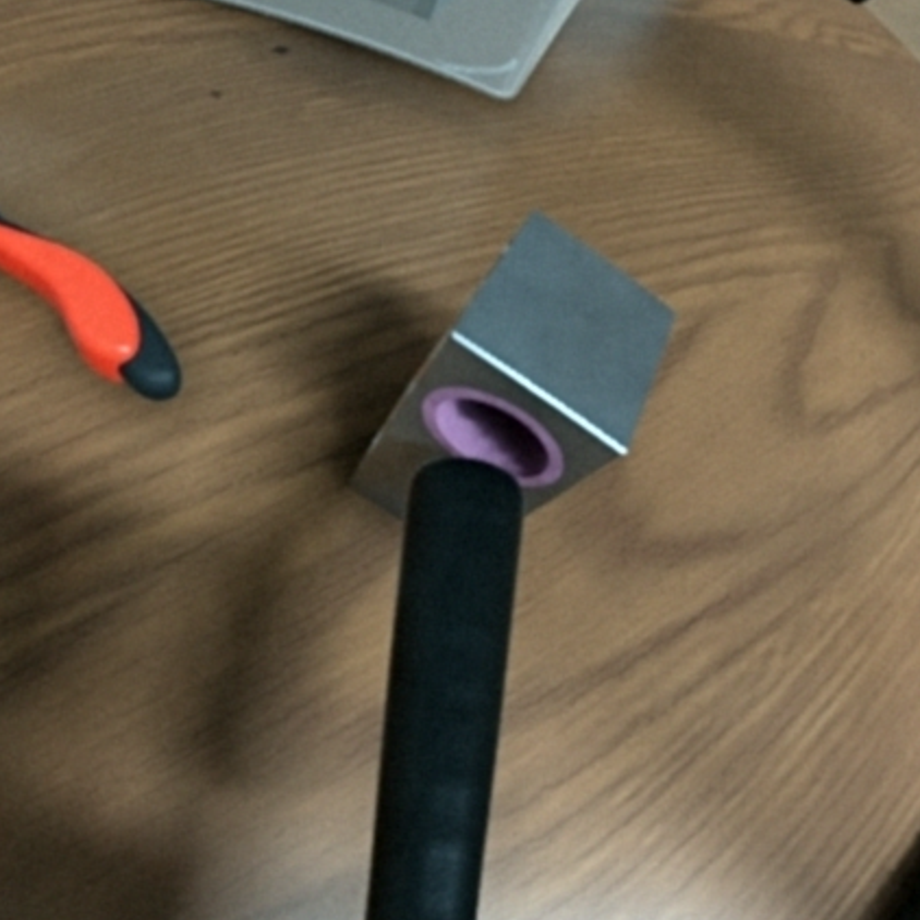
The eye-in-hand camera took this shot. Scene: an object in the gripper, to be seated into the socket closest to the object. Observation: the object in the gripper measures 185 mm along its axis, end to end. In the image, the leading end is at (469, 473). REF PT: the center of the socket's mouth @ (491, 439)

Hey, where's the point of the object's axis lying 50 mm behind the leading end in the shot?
(434, 784)

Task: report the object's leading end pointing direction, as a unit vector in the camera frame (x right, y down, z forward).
[0.10, -0.89, 0.44]

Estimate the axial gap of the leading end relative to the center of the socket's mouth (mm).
7.7 mm

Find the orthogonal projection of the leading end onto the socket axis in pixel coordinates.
(473, 474)

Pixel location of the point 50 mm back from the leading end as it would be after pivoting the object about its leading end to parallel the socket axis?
(325, 752)

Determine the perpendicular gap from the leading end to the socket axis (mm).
0.8 mm
